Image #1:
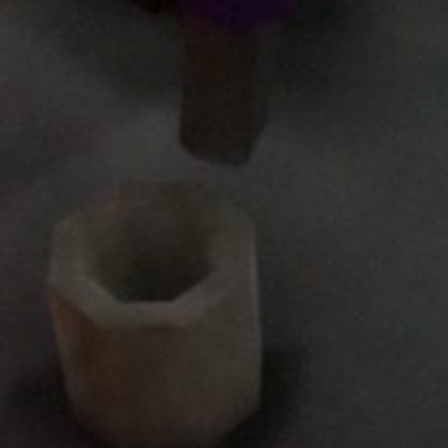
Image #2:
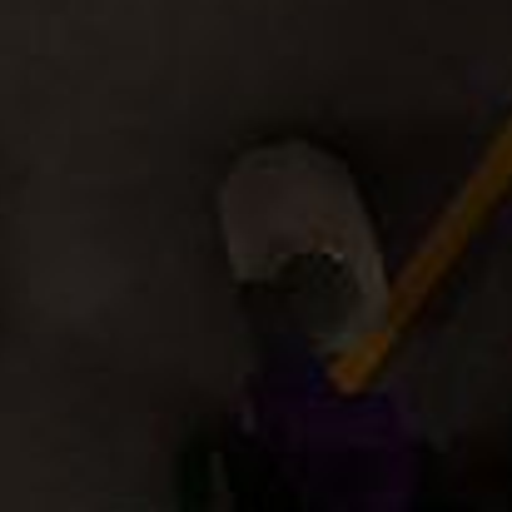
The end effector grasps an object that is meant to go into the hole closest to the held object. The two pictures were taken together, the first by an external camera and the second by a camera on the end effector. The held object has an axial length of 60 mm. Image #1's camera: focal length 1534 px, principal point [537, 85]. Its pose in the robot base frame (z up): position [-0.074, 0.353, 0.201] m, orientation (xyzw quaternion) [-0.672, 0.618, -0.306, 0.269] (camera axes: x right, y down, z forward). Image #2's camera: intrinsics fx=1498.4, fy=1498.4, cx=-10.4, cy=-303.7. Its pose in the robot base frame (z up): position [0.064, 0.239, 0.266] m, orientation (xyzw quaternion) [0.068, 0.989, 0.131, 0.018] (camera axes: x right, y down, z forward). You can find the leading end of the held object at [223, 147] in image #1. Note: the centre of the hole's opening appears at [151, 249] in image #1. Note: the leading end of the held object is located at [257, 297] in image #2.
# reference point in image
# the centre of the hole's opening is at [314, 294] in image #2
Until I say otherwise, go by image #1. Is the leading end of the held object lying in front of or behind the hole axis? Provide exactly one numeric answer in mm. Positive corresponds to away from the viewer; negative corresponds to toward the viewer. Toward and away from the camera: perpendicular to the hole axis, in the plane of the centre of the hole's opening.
6.9

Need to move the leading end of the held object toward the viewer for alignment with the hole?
Yes

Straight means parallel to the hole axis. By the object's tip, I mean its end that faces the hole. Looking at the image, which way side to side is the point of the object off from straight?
Left

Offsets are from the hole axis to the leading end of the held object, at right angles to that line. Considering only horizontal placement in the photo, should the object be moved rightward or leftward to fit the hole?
It should be moved leftward.

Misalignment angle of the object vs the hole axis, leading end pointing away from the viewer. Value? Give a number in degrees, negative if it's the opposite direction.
4
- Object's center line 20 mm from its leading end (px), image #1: [234, 18]
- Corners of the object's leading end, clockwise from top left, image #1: [205, 118], [261, 135], [242, 176], [183, 159]
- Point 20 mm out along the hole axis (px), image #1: [134, 120]
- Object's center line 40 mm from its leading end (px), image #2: [315, 476]
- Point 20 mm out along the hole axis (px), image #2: [341, 387]
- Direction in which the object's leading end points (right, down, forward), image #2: [0.01, -0.14, 0.99]
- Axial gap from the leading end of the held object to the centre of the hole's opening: 7.9 mm
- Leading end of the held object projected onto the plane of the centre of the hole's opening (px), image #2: [249, 263]
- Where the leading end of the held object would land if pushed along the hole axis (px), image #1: [227, 195]

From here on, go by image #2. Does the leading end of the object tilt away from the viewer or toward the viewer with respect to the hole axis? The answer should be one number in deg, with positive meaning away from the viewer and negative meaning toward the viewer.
7

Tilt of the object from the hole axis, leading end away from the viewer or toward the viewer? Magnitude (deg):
Away, 7°
